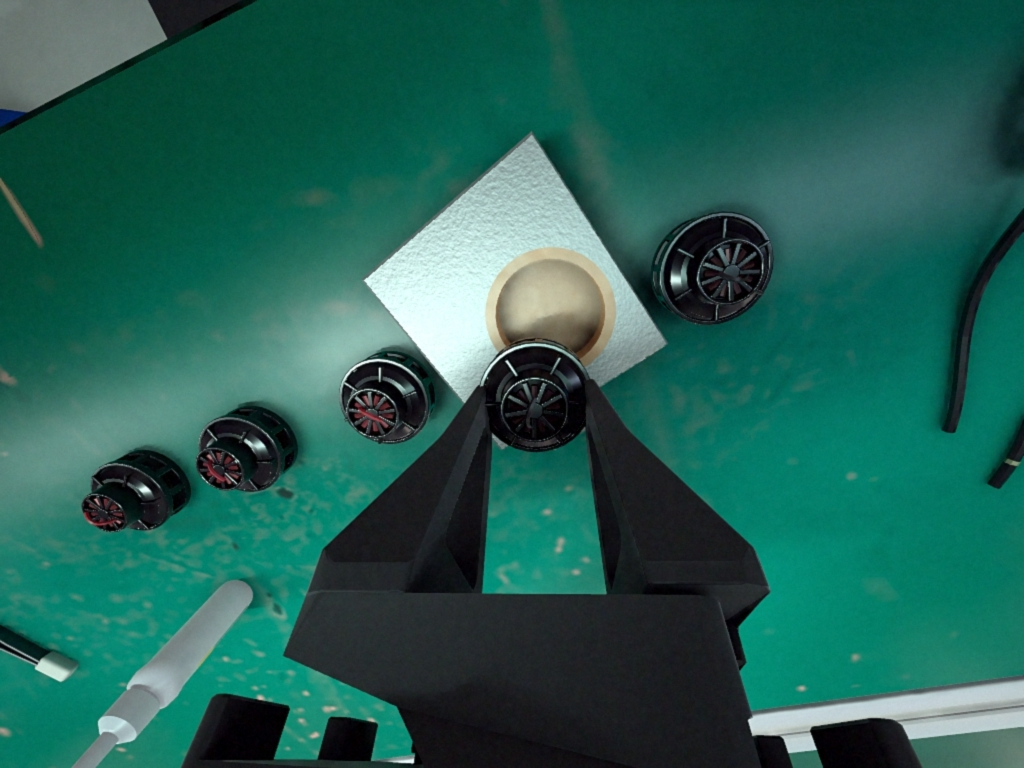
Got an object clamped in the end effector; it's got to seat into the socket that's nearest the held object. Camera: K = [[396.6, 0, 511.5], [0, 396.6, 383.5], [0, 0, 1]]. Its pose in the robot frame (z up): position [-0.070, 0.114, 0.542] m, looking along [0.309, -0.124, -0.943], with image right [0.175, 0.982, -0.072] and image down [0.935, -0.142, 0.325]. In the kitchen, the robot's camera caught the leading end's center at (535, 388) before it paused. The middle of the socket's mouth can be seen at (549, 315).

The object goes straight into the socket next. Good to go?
No. Swing the object's tail end 4 deg down in the image, pivoting on its leading end. Shift the object 4.4 mm right and 26.4 mm up in the image. Then guide it straight in.
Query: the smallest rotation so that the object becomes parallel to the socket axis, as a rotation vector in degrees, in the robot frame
[1, 4, 0]
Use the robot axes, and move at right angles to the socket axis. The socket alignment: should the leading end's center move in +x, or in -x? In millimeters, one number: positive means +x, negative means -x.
-25.2
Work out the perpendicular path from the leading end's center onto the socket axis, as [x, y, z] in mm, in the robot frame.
[-25.2, 9.0, 0.0]
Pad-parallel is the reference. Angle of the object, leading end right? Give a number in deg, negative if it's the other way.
-1
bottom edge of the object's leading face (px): (534, 436)
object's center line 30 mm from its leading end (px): (534, 414)
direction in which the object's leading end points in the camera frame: [0.07, -0.25, 0.96]
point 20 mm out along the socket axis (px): (550, 326)
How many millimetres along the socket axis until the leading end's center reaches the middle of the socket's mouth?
Hard to tell when looking along the axis: about 0 to 7 mm. A side view would settle it.
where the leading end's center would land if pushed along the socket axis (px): (536, 385)
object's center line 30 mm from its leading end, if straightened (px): (534, 421)
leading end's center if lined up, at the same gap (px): (549, 317)
